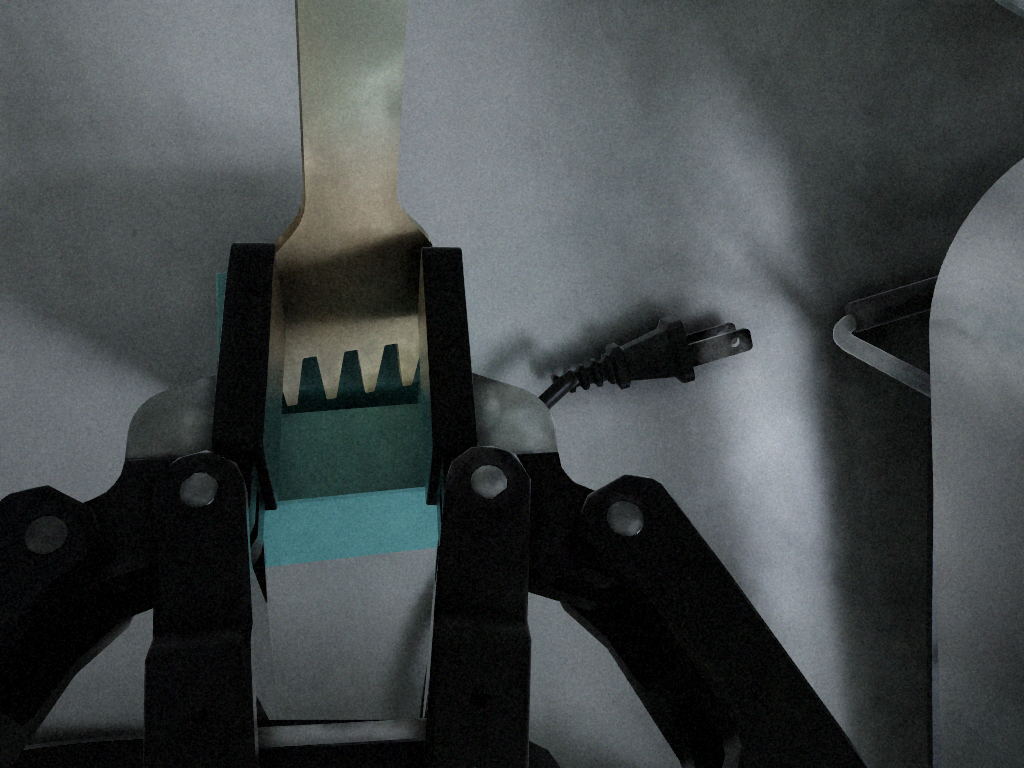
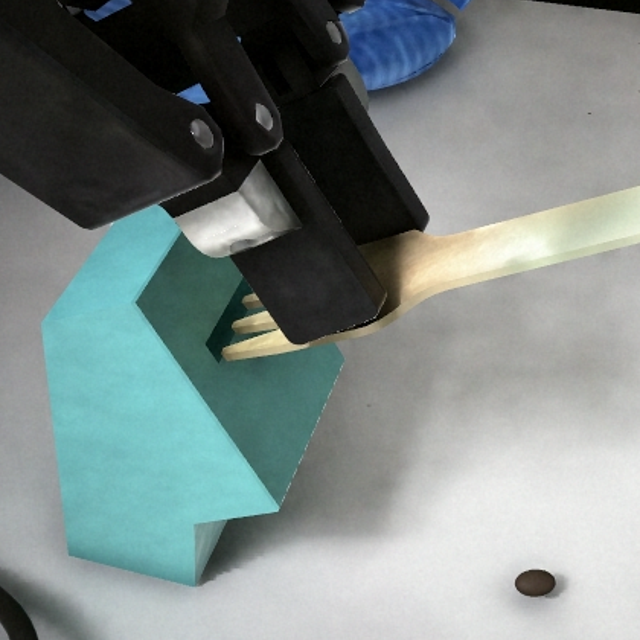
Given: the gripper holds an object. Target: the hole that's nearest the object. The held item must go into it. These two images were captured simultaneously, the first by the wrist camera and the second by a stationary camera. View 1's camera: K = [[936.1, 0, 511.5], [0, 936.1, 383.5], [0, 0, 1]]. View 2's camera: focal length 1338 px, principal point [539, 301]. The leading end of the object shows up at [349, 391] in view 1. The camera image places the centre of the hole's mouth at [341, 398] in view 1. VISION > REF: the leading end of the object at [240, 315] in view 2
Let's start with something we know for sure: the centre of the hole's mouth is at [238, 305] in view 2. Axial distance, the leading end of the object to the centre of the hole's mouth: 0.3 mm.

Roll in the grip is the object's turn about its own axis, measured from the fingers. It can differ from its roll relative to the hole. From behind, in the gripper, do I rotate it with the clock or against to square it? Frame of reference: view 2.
with

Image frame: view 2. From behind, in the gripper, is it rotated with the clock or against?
against

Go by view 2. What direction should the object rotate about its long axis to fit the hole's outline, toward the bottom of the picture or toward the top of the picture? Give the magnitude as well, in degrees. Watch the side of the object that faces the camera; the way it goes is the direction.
7° up

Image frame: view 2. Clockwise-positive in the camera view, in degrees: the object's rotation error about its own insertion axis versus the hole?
-7°

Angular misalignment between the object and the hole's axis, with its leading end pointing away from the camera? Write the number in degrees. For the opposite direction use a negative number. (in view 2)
1

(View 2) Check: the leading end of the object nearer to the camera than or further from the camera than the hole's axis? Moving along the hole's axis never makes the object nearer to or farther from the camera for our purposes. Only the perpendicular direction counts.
nearer

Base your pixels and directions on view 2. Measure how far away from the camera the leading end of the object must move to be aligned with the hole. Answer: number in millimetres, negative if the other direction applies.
1

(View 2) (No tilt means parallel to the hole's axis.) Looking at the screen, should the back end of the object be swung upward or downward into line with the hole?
downward

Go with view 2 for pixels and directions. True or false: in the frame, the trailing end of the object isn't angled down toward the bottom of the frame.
True

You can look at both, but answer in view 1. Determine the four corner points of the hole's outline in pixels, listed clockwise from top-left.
[257, 393], [419, 381], [423, 403], [258, 416]

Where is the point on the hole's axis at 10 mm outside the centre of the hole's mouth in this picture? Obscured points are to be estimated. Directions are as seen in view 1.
[340, 365]

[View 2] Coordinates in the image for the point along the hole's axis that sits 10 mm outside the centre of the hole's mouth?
[277, 297]

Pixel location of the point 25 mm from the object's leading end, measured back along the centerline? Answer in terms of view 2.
[337, 290]

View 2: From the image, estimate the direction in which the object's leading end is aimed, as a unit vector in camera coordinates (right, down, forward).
[-0.90, 0.21, 0.39]

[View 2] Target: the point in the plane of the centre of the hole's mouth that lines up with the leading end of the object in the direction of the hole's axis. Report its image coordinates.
[239, 315]

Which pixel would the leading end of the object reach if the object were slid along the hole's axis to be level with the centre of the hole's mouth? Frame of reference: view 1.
[349, 392]
